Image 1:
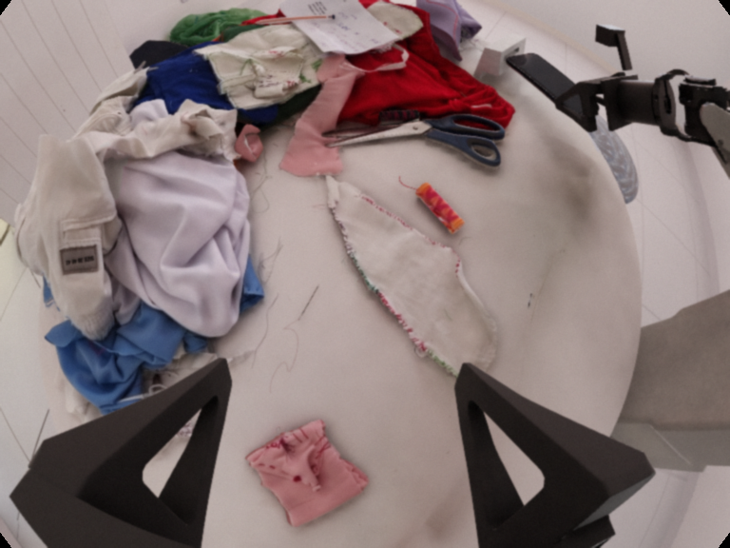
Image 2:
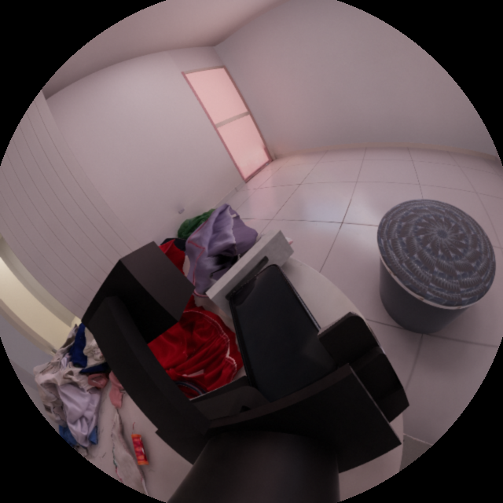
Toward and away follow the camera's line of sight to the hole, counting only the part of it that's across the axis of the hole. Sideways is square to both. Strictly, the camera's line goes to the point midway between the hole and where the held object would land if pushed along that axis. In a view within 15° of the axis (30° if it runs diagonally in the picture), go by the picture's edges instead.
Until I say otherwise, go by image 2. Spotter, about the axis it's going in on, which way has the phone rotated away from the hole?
Counterclockwise

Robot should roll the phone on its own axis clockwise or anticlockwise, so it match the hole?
clockwise

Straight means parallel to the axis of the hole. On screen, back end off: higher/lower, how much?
Lower, 26°

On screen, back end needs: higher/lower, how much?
Higher, 26°

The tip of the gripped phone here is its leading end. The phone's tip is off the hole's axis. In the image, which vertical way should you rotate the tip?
Down
